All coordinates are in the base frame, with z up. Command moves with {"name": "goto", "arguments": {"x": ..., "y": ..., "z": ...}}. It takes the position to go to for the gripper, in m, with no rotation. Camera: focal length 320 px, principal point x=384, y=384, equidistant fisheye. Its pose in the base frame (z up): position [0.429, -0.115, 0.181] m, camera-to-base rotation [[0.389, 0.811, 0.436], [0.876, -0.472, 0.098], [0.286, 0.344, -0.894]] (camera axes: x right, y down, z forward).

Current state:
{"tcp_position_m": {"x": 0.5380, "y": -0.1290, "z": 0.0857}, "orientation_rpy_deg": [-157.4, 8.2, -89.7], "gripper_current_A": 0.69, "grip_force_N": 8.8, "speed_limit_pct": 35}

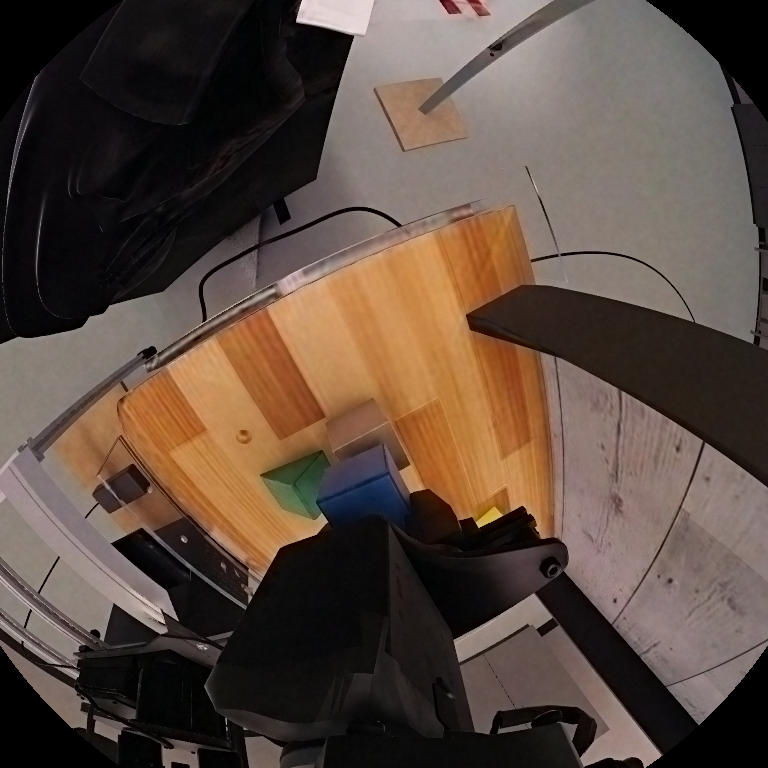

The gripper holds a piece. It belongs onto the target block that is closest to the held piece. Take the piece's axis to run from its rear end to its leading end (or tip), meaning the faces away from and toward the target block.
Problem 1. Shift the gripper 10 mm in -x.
{"name": "goto", "arguments": {"x": 0.5280, "y": -0.1290, "z": 0.0857}}
